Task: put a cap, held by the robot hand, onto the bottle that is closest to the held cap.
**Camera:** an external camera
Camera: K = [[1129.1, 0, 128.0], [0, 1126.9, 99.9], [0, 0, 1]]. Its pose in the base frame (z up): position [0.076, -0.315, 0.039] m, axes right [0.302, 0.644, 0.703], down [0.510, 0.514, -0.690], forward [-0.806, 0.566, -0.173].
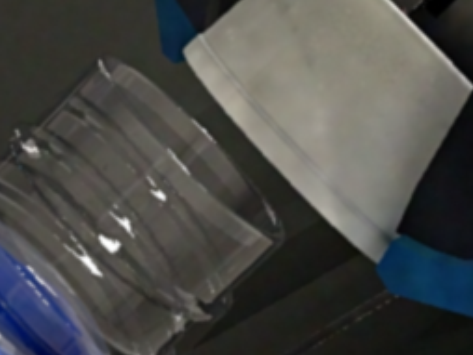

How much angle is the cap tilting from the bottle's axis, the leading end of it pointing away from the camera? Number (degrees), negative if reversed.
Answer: -1

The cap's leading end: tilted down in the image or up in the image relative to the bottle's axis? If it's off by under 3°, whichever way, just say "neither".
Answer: neither

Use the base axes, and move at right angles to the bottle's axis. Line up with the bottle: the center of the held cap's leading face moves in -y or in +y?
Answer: -y

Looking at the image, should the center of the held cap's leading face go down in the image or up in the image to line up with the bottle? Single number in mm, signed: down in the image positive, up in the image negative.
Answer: -9.7

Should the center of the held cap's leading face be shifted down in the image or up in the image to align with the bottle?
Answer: up

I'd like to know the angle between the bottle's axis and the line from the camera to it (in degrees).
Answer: 81

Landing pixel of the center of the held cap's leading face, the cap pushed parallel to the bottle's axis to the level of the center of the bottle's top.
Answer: [255, 185]

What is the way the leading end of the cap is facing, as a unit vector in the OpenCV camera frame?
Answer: [-0.71, 0.69, 0.15]

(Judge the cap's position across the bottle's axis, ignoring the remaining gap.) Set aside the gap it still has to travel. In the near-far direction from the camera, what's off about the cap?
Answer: It's too far from the camera.

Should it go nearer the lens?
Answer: Yes

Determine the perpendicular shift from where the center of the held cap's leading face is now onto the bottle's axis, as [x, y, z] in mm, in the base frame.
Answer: [2.9, -15.3, 0.0]

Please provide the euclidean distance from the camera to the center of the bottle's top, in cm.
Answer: 14.5 cm

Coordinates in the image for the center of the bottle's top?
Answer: [194, 142]

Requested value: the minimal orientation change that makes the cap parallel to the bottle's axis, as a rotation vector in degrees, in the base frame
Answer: [1, 1, 0]

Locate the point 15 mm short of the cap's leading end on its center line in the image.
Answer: [367, 81]

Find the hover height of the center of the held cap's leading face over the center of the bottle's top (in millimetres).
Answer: 5.8

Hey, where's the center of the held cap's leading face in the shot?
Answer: [286, 157]

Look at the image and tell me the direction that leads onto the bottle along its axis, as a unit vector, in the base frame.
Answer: [0.00, 0.00, -1.00]
